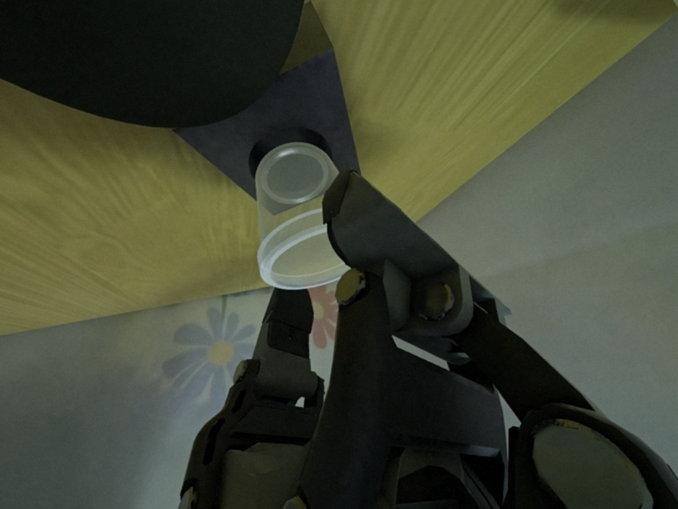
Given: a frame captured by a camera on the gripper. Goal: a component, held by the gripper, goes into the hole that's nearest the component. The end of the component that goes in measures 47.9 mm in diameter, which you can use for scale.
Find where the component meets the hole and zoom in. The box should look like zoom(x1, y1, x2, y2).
zoom(160, 90, 380, 310)
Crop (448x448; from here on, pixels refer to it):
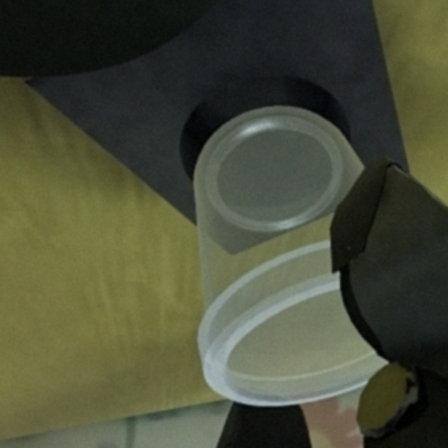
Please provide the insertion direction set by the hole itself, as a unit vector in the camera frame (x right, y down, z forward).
[-0.29, -0.90, 0.32]
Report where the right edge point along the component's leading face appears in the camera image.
[348, 155]
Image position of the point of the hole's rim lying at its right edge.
[350, 132]
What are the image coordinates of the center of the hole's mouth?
[269, 152]
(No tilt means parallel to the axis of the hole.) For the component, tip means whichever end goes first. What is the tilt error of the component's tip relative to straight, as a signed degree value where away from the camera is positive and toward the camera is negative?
+7°
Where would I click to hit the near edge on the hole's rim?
[248, 77]
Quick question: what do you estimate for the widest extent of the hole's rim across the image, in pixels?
172 px
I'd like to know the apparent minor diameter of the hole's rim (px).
131 px
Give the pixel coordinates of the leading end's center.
[275, 176]
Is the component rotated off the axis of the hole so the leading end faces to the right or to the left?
Left
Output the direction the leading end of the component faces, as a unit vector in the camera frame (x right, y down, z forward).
[-0.33, -0.84, 0.43]
